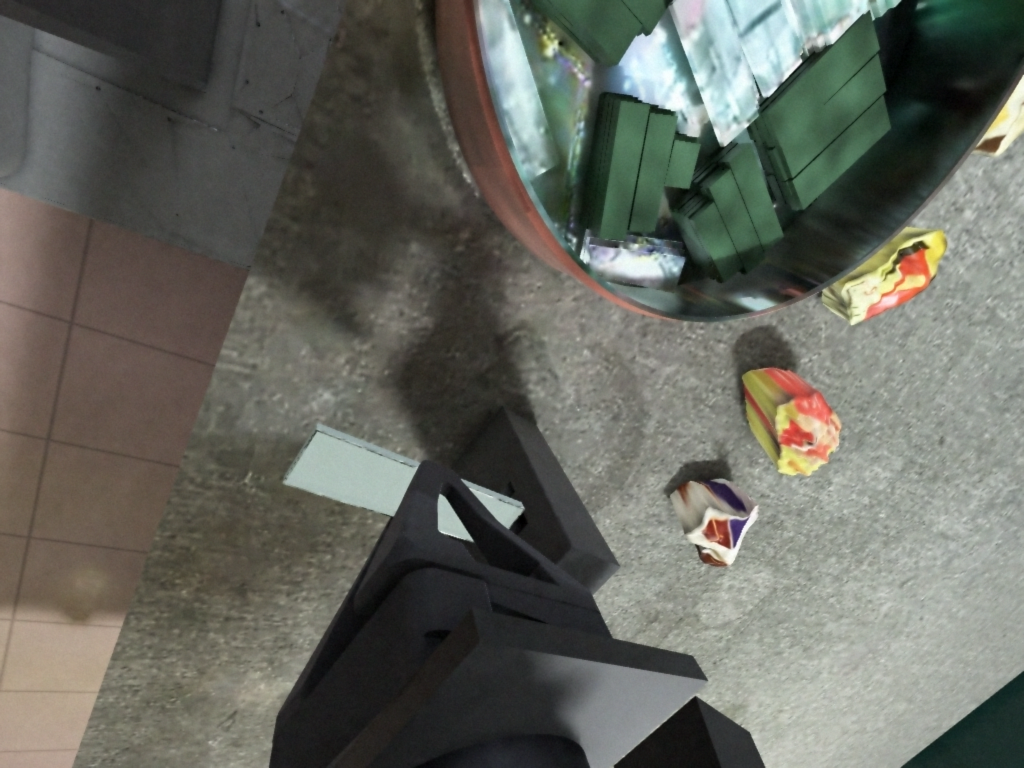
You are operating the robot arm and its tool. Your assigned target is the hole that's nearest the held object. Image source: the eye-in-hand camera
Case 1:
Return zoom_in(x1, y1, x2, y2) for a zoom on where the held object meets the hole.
zoom_in(280, 360, 570, 650)
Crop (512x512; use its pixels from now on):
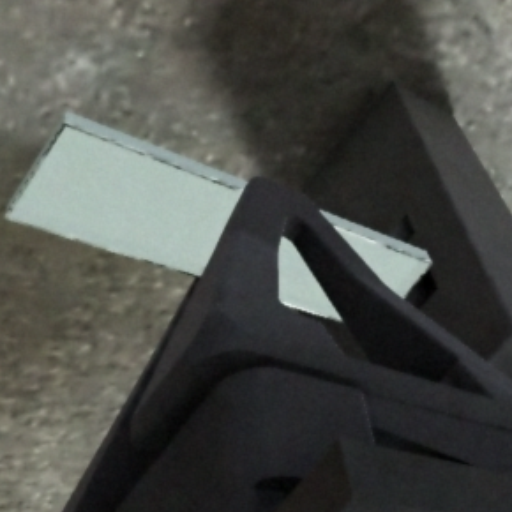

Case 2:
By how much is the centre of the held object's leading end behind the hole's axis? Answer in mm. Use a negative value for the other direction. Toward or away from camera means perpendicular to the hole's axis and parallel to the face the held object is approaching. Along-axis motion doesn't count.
0.1
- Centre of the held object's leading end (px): (401, 292)
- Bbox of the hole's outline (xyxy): [362, 265, 437, 365]

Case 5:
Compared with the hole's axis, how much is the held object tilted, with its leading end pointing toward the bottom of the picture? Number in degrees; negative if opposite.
-3

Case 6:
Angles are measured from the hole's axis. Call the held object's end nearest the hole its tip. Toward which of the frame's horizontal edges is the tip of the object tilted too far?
Toward the top edge
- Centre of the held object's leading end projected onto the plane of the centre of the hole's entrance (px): (406, 293)
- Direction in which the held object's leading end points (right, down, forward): [0.76, 0.43, 0.49]

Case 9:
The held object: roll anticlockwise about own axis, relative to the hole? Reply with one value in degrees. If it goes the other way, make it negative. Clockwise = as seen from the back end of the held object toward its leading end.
1
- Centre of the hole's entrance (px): (398, 315)
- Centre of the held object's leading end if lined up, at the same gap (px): (394, 313)
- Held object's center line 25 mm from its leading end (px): (324, 265)
